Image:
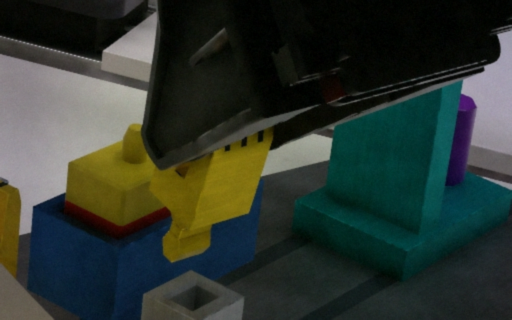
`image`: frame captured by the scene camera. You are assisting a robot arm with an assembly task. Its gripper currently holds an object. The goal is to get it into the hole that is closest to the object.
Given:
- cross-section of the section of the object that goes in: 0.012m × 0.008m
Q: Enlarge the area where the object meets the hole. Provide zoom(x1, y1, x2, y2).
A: zoom(70, 80, 310, 320)
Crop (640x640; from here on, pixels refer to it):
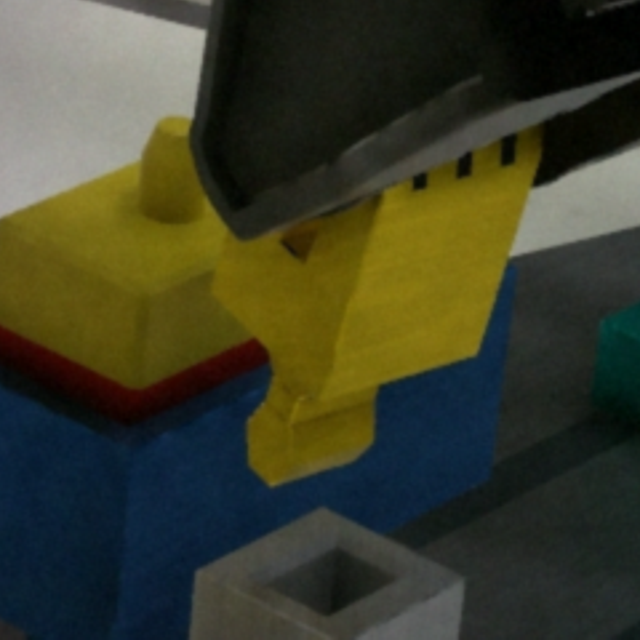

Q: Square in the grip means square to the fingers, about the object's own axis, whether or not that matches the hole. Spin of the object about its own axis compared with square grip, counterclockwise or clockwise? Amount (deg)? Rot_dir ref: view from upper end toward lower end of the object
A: 0°

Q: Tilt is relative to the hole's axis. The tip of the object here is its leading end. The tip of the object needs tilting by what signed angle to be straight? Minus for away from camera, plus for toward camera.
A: +9°

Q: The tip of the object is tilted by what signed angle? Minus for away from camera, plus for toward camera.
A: -9°

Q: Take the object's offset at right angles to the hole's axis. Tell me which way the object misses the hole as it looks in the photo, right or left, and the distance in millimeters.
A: Left, 4.7 millimeters

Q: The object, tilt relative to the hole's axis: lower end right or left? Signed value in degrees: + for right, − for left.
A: -8

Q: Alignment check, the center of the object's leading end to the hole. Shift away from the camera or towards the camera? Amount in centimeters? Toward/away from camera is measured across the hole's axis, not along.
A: 0.22 cm away

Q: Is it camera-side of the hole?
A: Yes.

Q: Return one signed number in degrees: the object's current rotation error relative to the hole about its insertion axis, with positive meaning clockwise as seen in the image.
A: 11

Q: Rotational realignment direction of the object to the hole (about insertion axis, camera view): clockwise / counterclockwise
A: counterclockwise
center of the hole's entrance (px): [331, 573]
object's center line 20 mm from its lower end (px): [344, 320]
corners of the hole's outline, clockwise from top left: [252, 576], [337, 533], [409, 569], [325, 613]
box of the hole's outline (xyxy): [252, 533, 409, 613]
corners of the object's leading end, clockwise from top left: [243, 462], [328, 435], [358, 465], [272, 492]
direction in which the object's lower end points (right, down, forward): [-0.25, 0.79, 0.56]
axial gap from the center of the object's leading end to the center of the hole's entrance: 1.44 cm
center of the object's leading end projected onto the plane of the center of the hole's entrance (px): [288, 578]
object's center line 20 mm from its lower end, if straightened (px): [319, 300]
